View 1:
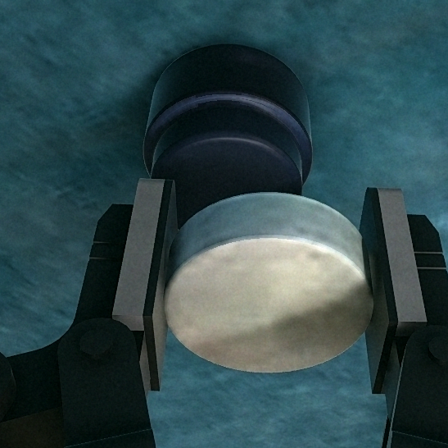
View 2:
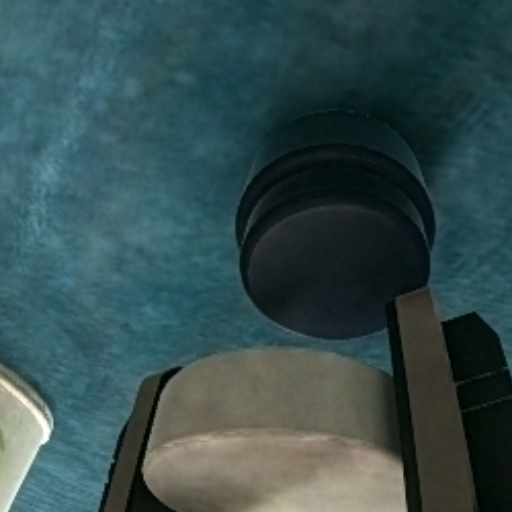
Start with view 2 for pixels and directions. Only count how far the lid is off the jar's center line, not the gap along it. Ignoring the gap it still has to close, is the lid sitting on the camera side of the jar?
No
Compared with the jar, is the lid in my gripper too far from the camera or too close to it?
It's too far from the camera.
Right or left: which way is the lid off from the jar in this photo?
It's off to the left.
